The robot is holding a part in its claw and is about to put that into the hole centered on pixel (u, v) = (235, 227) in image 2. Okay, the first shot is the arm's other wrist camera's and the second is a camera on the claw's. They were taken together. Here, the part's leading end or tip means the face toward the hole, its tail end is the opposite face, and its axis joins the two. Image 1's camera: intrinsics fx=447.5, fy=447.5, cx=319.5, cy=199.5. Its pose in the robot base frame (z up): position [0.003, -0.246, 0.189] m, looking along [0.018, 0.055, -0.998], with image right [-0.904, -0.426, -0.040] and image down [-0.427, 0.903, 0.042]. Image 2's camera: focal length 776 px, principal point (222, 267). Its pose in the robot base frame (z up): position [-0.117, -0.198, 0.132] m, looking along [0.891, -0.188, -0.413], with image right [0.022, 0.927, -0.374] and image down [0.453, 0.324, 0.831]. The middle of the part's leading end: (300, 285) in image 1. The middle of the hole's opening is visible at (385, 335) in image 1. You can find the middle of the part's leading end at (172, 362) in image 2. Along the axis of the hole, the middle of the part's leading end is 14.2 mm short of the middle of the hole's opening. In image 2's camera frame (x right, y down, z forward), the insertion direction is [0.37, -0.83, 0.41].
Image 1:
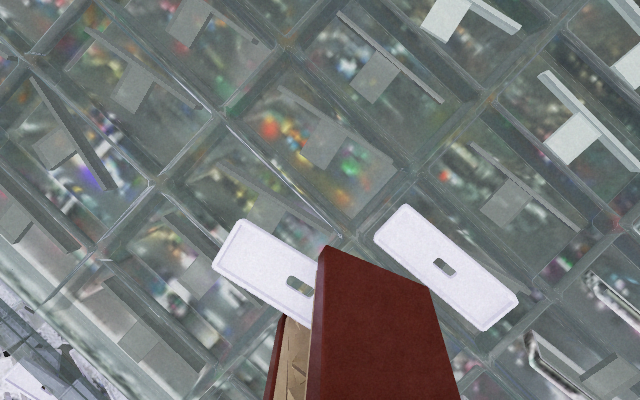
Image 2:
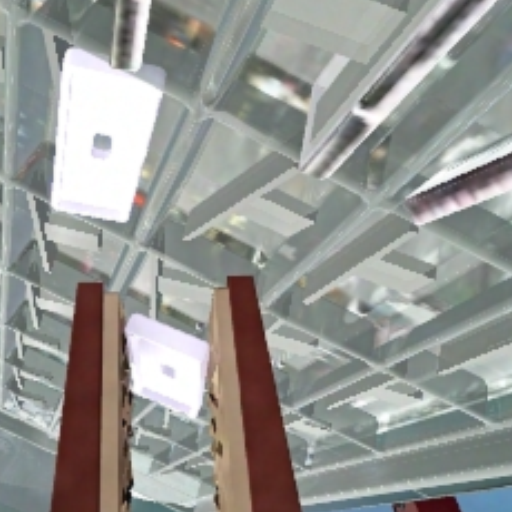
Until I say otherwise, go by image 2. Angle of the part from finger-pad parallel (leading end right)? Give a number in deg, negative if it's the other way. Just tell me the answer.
26
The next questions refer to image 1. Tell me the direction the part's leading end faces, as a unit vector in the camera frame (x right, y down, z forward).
[0.06, -0.02, 1.00]
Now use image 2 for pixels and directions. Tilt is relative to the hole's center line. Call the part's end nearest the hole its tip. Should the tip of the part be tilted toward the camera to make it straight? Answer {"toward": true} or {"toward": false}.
{"toward": false}
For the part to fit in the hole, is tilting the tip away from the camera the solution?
Yes
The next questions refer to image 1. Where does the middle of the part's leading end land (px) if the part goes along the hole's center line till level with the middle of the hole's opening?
(305, 271)
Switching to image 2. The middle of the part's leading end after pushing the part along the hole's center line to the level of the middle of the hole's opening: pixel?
(205, 287)
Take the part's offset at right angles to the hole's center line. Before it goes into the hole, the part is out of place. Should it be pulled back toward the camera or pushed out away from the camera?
Pulled back
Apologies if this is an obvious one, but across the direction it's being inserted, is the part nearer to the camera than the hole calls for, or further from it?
further
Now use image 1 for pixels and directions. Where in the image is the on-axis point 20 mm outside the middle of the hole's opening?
(396, 370)
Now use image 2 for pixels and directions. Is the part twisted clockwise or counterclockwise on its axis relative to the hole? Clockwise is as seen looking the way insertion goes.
counterclockwise
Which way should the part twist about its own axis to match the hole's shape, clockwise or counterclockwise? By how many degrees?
clockwise, 12 degrees
